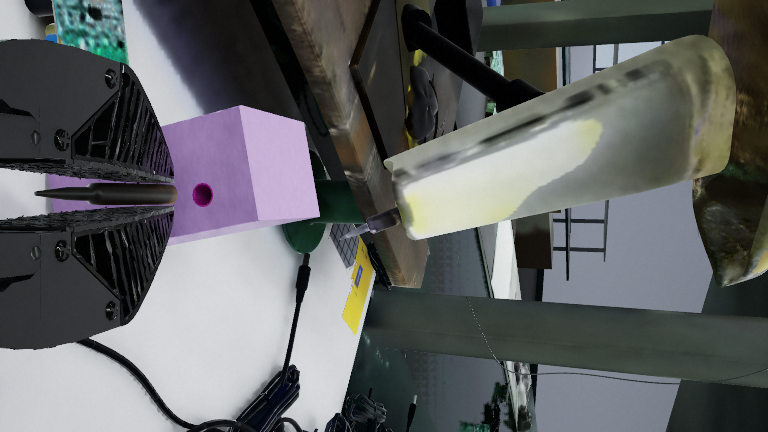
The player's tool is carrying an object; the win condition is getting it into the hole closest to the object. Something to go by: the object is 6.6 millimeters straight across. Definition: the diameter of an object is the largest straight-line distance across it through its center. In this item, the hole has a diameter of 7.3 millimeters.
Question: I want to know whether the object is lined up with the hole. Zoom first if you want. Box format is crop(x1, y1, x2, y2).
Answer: crop(80, 140, 230, 290)
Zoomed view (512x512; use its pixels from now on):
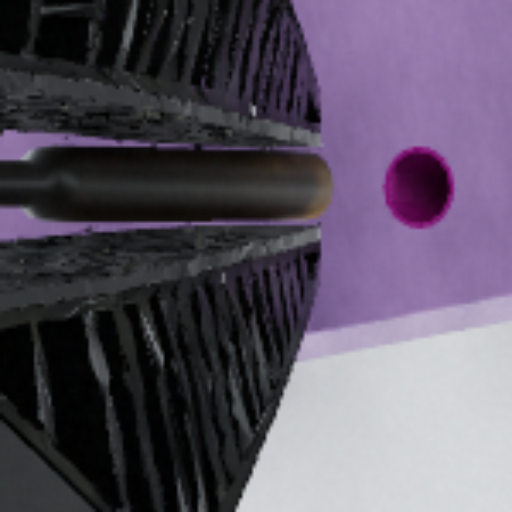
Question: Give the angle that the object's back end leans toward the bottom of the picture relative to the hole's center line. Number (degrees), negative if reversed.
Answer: 0
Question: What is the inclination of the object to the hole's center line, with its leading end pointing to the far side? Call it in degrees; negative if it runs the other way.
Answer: -13
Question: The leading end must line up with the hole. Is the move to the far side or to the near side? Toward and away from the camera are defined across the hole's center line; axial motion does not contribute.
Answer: Near side
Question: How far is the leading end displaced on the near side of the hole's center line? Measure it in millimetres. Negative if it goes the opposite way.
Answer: -2.0
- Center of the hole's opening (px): [418, 187]
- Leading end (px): [311, 185]
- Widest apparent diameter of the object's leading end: 69 px
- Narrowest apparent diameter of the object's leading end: 46 px
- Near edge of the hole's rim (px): [450, 188]
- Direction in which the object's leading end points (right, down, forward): [0.52, -0.02, 0.85]
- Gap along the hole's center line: 14.8 mm
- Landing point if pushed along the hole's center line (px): [402, 186]
